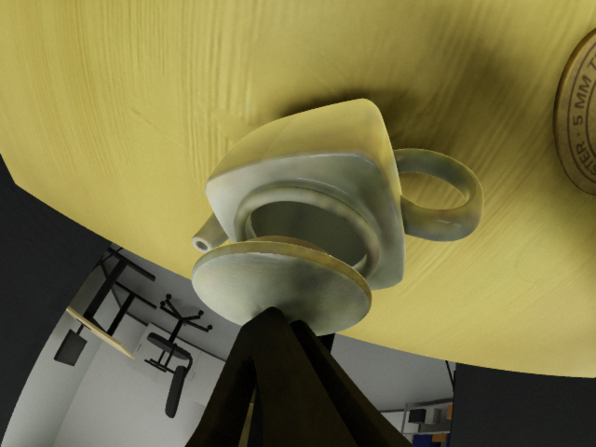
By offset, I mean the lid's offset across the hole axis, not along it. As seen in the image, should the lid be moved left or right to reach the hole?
Right
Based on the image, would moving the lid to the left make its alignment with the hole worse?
Yes
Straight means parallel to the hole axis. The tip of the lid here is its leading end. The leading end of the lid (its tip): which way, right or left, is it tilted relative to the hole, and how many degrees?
Left, 9.2°
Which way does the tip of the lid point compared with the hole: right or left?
Left
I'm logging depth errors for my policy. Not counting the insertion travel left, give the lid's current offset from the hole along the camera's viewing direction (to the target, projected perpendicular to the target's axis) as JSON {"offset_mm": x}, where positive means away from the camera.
{"offset_mm": 8}
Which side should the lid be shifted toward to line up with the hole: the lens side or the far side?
the lens side
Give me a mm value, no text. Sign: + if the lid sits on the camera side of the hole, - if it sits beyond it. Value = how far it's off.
-8
